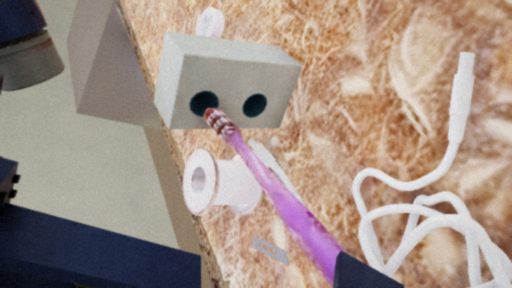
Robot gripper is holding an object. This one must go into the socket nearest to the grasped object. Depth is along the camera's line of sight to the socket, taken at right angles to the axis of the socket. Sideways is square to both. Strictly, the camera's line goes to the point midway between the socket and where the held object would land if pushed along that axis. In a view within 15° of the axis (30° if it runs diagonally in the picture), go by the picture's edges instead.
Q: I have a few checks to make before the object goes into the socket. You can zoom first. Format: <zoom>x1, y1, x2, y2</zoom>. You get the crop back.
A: <zoom>180, 70, 280, 170</zoom>
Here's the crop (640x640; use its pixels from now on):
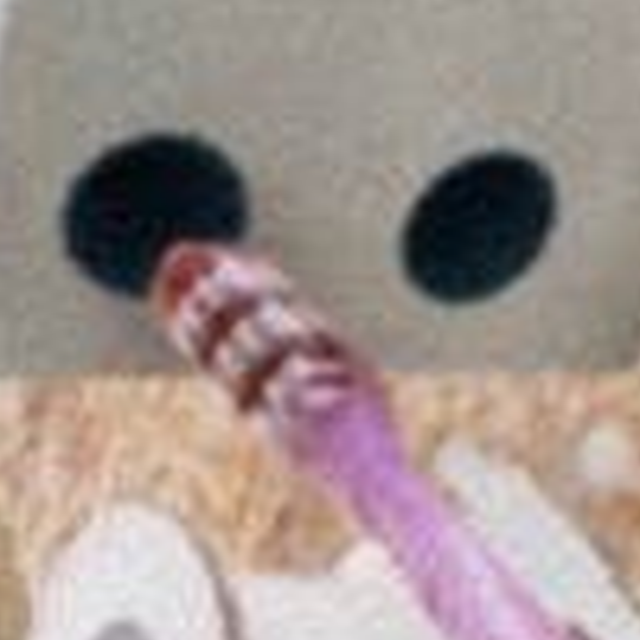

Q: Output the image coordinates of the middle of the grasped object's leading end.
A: (194, 266)

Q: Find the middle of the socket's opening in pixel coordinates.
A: (156, 220)

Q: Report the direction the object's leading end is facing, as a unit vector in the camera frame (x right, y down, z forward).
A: [-0.51, -0.57, 0.65]

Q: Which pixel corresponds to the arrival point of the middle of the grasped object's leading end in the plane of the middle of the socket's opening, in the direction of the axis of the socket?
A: (181, 248)

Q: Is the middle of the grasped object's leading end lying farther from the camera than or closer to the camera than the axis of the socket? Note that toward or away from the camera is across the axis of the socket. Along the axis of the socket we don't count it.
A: Farther

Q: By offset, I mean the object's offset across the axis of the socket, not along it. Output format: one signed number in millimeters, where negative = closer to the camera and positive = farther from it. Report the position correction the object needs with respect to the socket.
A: -4.8

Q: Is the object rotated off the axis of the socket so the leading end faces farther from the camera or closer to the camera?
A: Closer

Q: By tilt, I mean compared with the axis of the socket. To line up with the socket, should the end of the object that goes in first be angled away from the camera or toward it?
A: away

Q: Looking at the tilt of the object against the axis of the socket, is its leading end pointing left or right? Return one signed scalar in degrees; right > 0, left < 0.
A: -2
